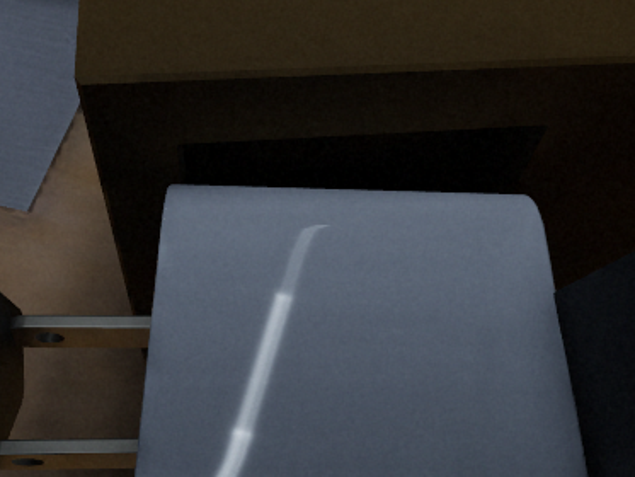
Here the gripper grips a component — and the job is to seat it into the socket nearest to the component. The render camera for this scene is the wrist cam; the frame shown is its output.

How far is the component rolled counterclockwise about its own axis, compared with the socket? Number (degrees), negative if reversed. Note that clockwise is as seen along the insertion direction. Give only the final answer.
-1

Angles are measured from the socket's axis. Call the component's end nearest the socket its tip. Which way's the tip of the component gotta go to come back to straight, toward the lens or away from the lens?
Toward

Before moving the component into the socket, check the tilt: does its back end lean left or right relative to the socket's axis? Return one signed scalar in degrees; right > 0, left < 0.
-5

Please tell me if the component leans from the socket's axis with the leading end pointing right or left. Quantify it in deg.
5 deg right

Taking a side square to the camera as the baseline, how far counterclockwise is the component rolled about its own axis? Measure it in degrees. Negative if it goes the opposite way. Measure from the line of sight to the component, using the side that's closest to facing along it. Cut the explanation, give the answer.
-7

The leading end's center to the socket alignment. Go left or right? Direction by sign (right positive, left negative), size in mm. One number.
+2

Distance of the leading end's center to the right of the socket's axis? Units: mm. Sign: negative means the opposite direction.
-2

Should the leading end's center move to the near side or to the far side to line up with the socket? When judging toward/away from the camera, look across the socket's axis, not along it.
near side

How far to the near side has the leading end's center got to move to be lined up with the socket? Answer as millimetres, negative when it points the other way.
+2

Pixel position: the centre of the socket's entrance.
(356, 193)

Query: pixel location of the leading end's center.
(343, 218)

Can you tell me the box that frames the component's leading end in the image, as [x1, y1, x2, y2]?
[169, 172, 526, 255]

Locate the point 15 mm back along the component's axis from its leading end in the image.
(346, 336)

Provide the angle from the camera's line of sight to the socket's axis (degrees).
63

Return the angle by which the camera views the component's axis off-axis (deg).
63

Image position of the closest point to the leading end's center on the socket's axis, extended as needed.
(358, 208)

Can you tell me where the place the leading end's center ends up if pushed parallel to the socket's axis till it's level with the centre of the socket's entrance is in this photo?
(341, 202)
